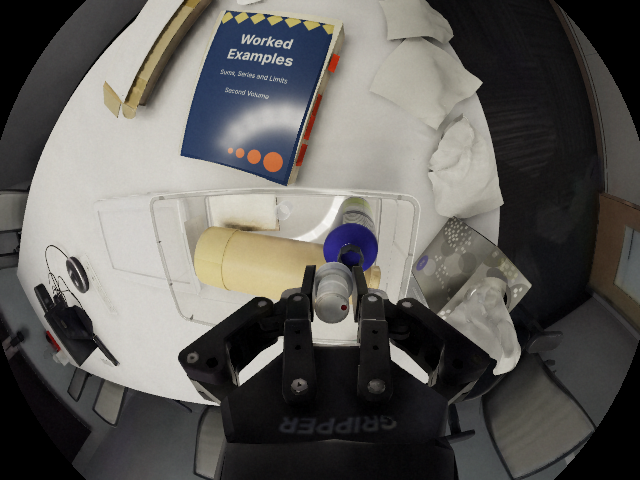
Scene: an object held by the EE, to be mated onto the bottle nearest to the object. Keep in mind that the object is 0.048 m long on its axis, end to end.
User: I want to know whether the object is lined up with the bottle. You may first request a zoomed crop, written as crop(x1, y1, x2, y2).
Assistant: crop(290, 230, 410, 350)
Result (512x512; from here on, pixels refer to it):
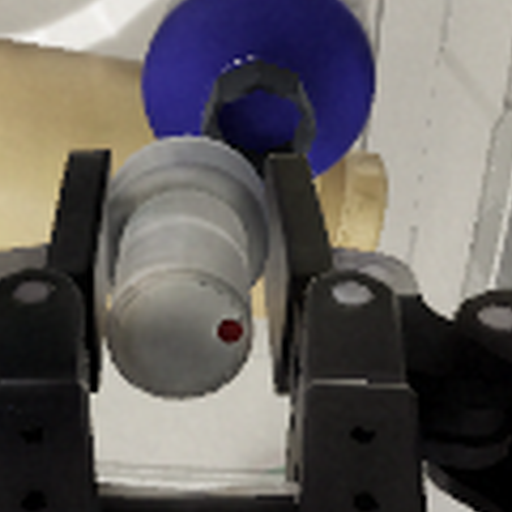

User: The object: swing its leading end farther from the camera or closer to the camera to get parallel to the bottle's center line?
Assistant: closer

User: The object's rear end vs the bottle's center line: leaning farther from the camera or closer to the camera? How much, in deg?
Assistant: closer, 12 degrees

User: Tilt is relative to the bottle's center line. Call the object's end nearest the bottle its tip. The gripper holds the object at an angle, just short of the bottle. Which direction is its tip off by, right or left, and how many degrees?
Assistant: Left, 4 degrees

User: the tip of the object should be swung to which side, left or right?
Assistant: right
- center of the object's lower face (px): (185, 214)
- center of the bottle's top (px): (259, 136)
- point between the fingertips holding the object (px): (185, 201)
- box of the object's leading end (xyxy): [103, 135, 267, 288]
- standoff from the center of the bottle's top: 29.5 mm
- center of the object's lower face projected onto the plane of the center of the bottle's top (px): (191, 136)
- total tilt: 13 degrees
